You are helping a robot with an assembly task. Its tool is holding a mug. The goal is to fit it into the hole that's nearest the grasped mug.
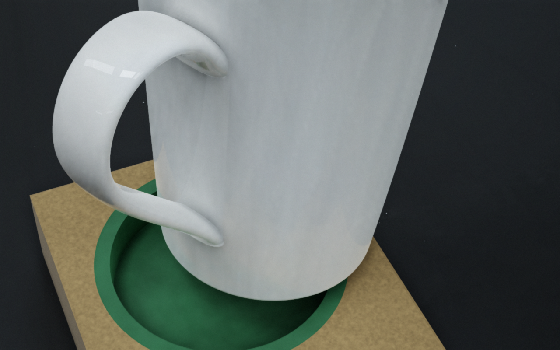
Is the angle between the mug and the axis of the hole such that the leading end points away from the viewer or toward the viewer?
toward
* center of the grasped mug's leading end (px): (266, 220)
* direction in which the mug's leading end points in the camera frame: [-0.09, 0.72, 0.69]
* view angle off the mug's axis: 44°
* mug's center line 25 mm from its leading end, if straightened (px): (269, 169)
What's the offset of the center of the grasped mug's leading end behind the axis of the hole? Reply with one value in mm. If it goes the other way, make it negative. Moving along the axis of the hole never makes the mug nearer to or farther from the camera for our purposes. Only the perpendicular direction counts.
10.9
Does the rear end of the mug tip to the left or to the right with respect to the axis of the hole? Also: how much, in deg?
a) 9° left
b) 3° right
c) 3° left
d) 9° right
b
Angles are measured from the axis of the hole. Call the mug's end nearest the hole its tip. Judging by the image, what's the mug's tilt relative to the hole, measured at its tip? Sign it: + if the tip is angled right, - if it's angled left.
-3°
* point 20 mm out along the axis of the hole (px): (222, 217)
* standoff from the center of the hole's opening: 5.6 mm
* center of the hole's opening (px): (222, 256)
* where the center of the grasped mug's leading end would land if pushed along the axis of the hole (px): (266, 231)
